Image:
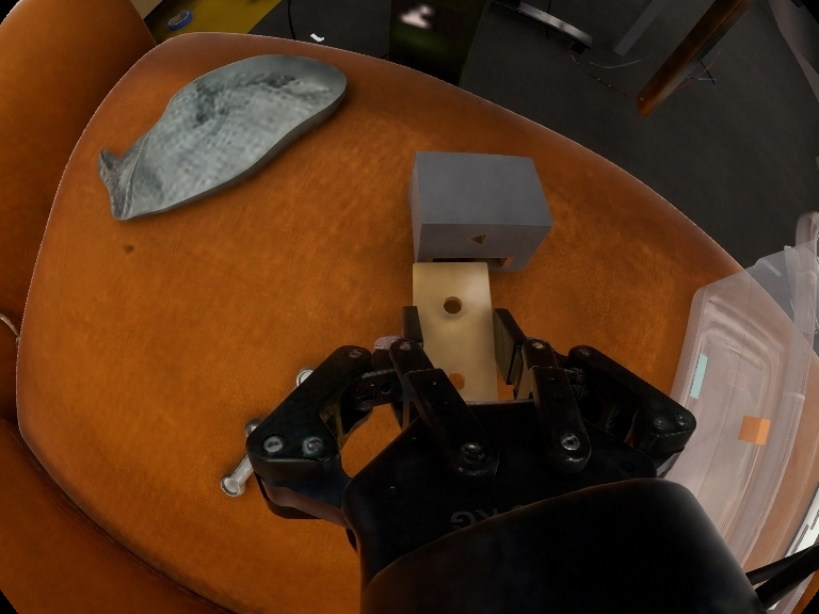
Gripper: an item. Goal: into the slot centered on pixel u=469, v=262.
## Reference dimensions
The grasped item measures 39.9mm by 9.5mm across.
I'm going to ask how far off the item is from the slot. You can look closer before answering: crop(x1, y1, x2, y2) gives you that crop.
crop(340, 210, 540, 410)
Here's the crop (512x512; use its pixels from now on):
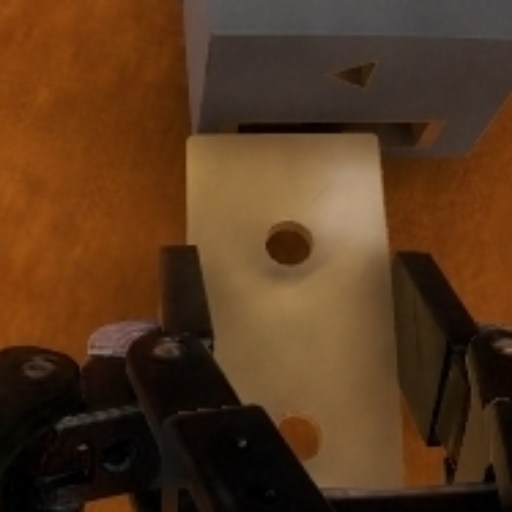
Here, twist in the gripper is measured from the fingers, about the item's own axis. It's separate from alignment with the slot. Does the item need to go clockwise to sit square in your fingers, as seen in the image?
Yes
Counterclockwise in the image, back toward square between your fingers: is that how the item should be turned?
No
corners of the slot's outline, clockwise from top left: [239, 123], [429, 122], [415, 146], [233, 148]
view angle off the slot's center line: 62°
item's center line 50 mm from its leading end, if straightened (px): [306, 374]
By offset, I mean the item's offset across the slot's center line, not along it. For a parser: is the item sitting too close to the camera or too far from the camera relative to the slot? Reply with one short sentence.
It is too close to the camera.
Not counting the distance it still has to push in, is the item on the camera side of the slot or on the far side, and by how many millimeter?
On the camera side, 2.3 mm.
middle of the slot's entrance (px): [331, 135]
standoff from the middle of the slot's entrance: 1.6 mm
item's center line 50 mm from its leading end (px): [292, 375]
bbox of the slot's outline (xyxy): [233, 122, 429, 148]
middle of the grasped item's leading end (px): [281, 143]
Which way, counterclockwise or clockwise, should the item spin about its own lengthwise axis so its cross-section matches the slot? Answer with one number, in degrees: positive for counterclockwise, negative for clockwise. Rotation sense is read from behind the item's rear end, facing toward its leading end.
-5
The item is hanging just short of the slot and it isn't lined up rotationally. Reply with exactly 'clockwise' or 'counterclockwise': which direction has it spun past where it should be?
counterclockwise
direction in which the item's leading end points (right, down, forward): [0.00, -0.94, 0.35]
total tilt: 3°
